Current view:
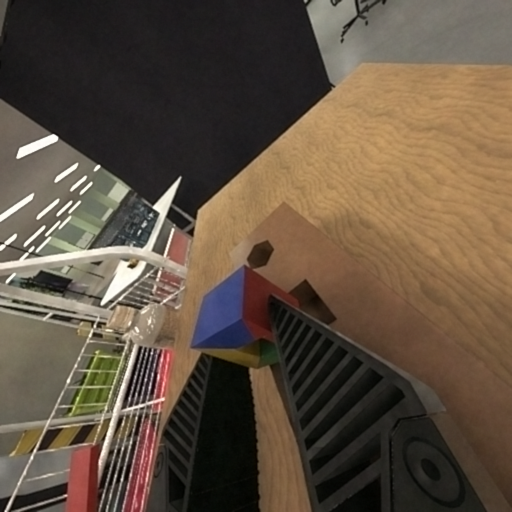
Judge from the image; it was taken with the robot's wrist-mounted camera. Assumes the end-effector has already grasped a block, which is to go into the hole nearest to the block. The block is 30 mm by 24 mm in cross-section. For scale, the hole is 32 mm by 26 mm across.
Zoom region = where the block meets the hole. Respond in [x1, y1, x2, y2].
[190, 240, 400, 450]
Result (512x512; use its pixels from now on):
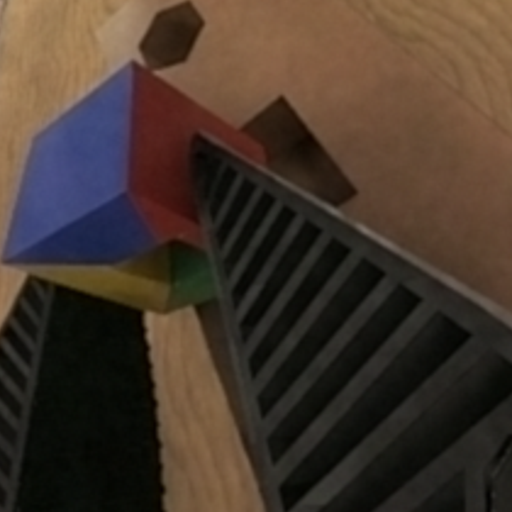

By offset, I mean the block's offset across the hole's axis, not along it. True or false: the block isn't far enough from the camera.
False

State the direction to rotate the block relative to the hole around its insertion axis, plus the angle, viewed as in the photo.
counterclockwise, 14.6°

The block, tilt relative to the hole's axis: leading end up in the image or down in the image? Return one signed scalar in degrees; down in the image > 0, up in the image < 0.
3.4

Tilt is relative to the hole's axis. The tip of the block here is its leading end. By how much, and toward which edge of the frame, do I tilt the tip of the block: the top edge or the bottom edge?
3.4° toward the top edge

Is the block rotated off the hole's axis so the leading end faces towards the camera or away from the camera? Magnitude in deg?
towards, 11.6°

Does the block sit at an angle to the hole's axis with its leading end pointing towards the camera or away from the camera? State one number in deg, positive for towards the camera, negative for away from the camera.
11.6

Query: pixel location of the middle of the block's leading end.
[214, 229]

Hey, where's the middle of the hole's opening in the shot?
[255, 184]

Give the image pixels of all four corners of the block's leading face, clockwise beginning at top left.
[161, 200], [263, 146], [292, 270], [162, 316]

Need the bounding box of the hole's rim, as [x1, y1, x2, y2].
[178, 93, 359, 288]

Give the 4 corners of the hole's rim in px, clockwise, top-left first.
[178, 177], [282, 93], [359, 192], [224, 288]

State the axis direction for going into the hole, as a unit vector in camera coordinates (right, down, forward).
[0.61, 0.47, 0.64]

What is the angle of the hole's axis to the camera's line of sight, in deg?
30.2°

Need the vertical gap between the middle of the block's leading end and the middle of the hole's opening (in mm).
4.7 mm

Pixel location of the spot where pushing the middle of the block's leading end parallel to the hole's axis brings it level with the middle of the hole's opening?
[226, 233]
